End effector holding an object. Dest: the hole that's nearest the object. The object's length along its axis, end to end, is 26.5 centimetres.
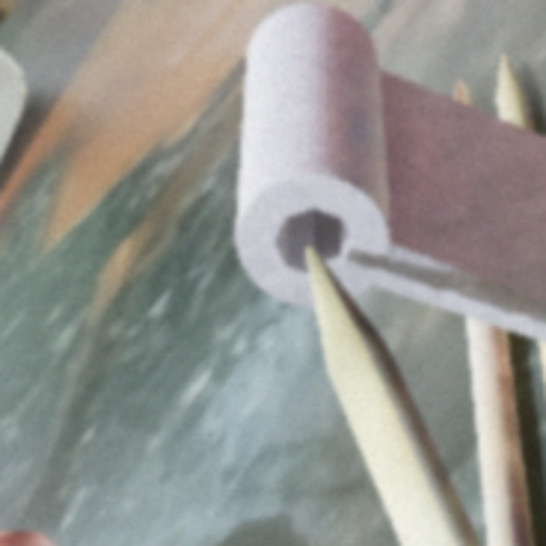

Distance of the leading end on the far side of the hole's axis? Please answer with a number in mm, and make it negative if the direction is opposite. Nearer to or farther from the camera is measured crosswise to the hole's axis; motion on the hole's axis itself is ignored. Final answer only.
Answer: 0.1

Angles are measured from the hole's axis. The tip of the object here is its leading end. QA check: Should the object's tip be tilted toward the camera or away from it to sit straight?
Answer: The tip should be tilted 7° away from the camera.

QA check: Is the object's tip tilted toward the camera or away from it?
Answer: The tip is tilted 7° toward the camera.

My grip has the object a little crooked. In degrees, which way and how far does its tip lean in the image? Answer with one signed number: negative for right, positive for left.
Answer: 13°
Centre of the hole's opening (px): (313, 242)
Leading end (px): (310, 249)
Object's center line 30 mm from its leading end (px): (414, 483)
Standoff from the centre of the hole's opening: 1.2 mm
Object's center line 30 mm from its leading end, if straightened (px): (310, 450)
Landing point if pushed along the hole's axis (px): (310, 243)
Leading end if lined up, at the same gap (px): (313, 249)
